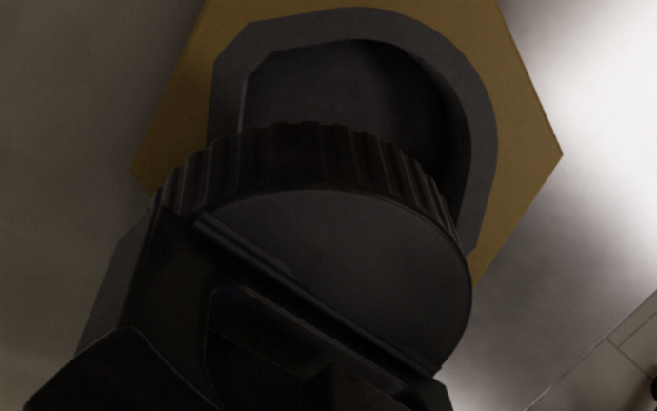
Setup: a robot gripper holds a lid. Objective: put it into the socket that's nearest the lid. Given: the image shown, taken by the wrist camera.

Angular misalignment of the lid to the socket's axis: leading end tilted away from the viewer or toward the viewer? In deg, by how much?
toward, 15°
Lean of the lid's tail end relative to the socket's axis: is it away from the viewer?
yes
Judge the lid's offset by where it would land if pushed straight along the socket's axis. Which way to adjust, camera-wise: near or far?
Near.
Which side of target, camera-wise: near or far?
Far.
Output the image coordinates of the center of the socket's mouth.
(356, 162)
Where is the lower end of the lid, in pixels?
(301, 255)
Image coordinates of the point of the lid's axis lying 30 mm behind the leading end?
(308, 358)
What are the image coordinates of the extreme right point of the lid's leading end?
(449, 223)
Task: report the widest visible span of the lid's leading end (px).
309 px
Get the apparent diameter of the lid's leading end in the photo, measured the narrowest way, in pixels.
237 px
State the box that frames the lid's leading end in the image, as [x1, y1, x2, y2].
[140, 118, 449, 355]
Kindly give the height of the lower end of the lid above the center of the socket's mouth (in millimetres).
43.7 mm
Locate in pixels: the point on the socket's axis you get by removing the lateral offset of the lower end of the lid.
(380, 212)
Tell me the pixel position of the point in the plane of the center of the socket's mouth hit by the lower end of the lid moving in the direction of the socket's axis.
(297, 195)
